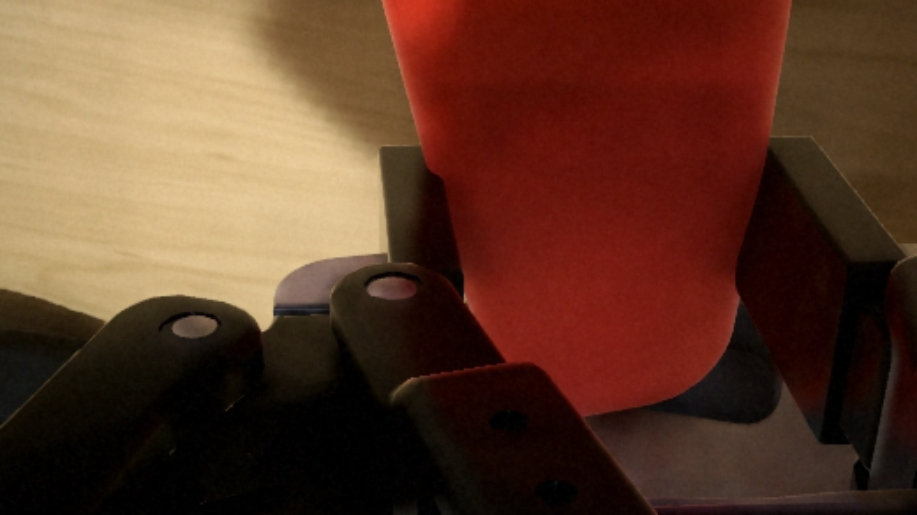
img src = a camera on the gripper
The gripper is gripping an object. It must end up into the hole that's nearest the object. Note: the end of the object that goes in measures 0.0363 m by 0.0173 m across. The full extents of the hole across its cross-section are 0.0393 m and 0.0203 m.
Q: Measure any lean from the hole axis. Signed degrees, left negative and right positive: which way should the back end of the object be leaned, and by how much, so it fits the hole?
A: +2.0°
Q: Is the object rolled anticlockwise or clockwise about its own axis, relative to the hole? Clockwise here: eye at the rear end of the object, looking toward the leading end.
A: anticlockwise
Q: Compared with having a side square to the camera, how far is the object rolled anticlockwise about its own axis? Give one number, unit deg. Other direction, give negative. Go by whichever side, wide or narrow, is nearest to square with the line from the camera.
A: 8.6
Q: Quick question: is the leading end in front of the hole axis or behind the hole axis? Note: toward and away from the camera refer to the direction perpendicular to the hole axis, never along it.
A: in front
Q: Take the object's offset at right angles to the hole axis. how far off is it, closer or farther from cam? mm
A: closer, 5.1 mm
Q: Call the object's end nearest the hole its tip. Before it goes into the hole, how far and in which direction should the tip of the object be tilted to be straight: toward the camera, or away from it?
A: 6.5° away from the camera
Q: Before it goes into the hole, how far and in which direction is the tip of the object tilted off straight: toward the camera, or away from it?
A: 6.5° toward the camera
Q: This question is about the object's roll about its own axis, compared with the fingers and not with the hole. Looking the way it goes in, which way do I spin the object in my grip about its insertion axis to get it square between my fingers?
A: Clockwise
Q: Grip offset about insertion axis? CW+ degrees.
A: -4.8°
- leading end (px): (607, 374)
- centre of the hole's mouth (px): (657, 350)
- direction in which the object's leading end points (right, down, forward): [0.16, 0.53, 0.83]
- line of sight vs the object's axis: 29.4 degrees
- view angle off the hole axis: 23.9 degrees
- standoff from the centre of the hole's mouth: 1.4 mm
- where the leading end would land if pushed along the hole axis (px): (607, 377)
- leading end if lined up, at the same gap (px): (657, 347)
